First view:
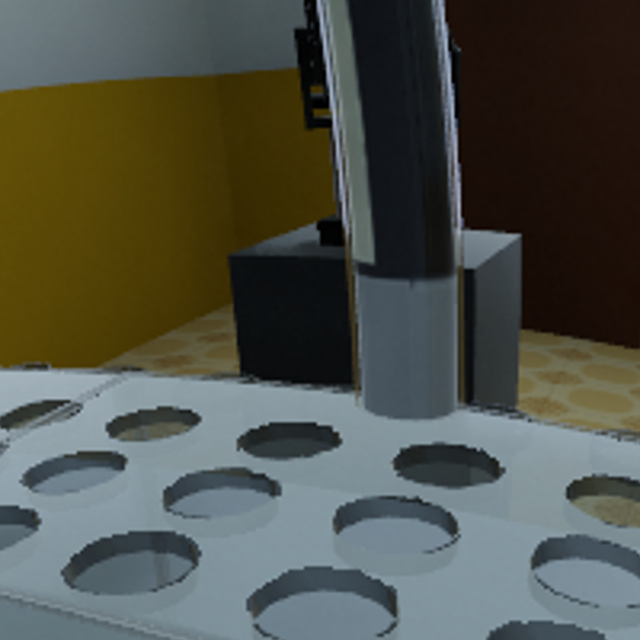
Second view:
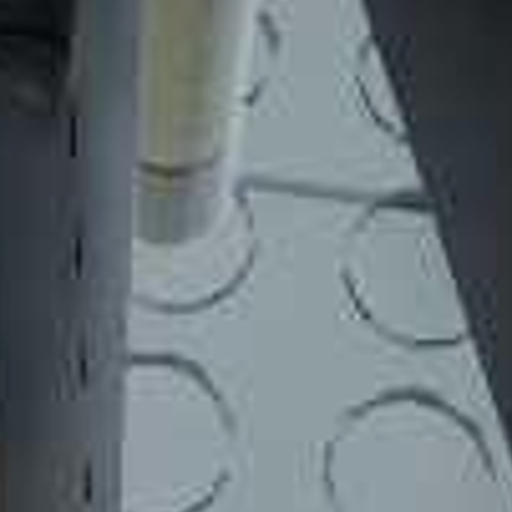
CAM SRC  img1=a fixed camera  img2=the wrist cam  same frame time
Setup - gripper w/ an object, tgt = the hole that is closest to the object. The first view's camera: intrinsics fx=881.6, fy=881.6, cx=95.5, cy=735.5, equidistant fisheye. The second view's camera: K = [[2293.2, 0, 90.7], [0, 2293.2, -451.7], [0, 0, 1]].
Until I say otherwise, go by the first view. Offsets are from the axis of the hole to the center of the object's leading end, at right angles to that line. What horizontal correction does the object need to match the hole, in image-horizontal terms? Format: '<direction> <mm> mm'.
left 1.1 mm

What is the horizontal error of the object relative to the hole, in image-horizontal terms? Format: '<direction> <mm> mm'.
right 1.1 mm

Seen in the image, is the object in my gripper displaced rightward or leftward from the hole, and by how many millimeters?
Rightward, 1.1 mm

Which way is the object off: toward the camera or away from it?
Away from the camera, 1.4 mm.
